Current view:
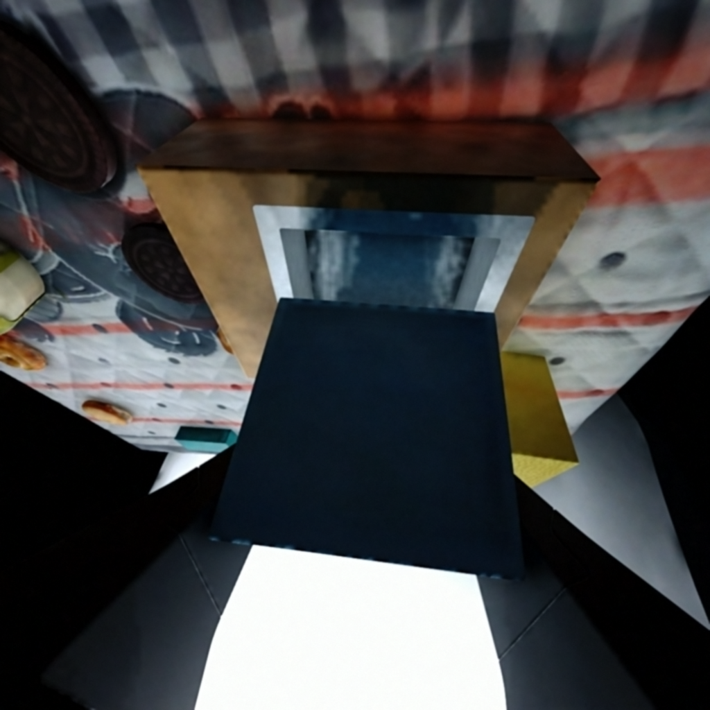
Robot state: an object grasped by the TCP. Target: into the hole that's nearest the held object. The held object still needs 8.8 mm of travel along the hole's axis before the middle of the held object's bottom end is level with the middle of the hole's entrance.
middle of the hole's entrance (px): (380, 314)
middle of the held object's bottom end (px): (378, 355)
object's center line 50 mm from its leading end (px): (365, 507)
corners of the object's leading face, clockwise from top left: (276, 295), (497, 311), (445, 394), (310, 381)
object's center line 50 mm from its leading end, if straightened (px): (366, 503)
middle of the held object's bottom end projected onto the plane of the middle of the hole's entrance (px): (380, 337)
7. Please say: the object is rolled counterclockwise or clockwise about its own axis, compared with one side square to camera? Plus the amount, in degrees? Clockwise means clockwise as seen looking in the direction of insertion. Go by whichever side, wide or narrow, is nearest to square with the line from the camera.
0°
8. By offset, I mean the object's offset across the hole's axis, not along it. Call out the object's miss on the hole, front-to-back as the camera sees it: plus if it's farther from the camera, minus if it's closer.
+12 mm
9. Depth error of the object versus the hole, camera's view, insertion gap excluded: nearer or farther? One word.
farther
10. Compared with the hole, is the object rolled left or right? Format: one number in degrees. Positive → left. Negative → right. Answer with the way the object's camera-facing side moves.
0
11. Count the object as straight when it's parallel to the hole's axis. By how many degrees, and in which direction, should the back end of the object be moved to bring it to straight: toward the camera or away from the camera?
10°, toward the camera
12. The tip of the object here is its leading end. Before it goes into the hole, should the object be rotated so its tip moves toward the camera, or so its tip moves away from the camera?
It should be rotated so its tip moves away from the camera.
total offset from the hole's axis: 12 mm
